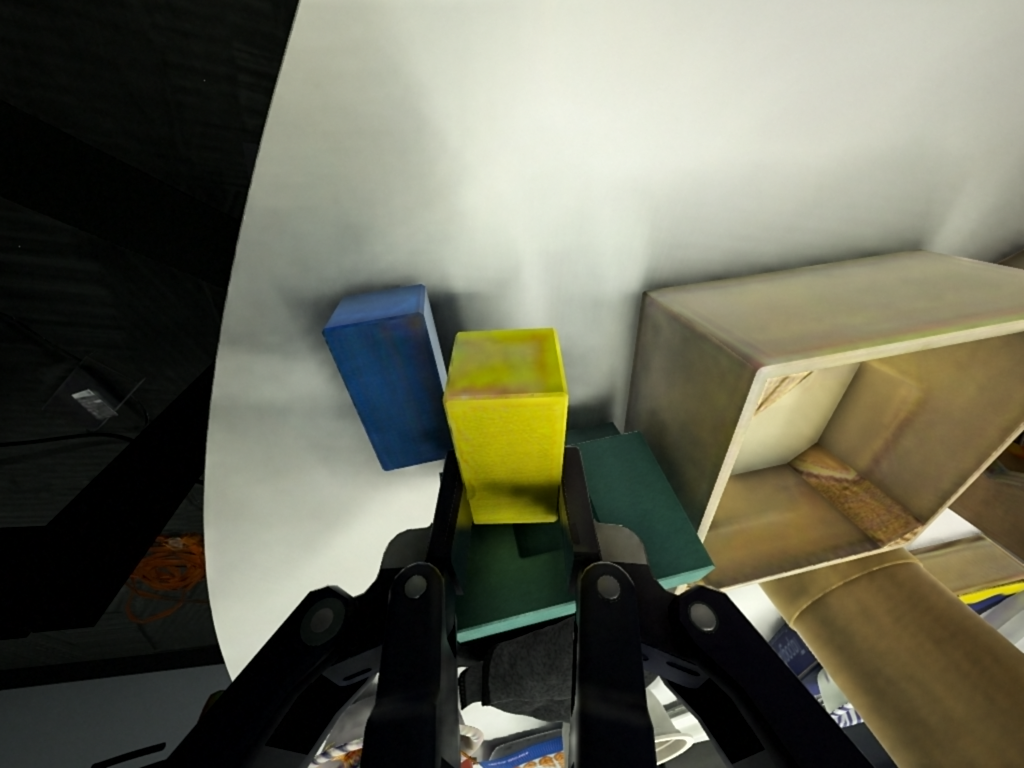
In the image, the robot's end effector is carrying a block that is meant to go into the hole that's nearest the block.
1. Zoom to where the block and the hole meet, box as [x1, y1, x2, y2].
[380, 360, 660, 640]
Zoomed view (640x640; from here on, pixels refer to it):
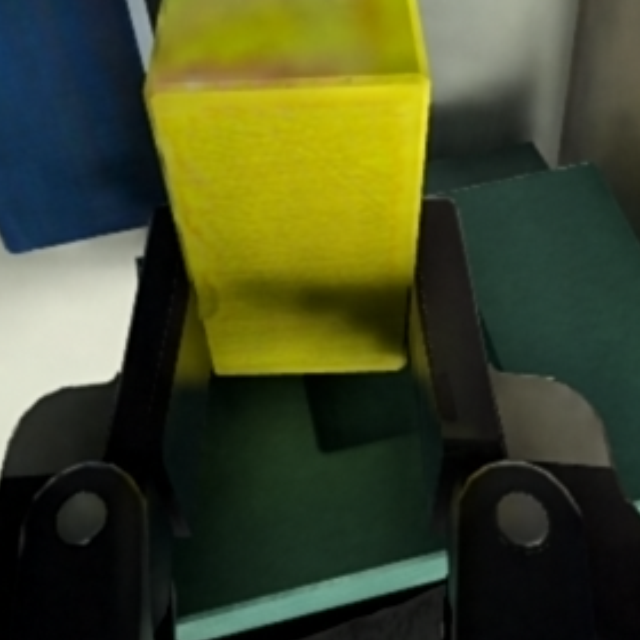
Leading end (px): (307, 291)
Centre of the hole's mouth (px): (391, 336)
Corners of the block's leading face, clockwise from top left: (224, 223), (389, 217), (405, 372), (211, 378)
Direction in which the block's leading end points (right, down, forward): [0.05, 0.74, 0.67]
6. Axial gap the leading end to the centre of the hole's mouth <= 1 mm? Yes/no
No
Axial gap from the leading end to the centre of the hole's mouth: 5.9 mm
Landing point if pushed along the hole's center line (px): (309, 308)
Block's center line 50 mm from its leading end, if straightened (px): (286, 90)
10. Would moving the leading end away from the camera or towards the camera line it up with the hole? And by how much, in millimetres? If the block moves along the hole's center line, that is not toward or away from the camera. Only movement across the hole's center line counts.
Towards, 4.9 mm
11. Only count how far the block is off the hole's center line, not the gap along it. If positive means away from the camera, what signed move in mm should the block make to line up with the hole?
-4.9 mm
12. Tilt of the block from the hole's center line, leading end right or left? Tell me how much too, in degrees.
0°
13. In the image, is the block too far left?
Yes
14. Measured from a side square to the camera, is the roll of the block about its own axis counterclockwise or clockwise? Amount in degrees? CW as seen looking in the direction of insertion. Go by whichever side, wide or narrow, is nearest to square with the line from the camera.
Clockwise, 4°
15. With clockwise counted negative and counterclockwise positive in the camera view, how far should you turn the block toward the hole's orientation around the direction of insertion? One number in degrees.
+11°
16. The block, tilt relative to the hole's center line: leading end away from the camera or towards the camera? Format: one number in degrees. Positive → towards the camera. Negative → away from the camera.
6
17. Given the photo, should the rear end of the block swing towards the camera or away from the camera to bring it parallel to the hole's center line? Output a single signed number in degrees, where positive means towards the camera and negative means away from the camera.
6
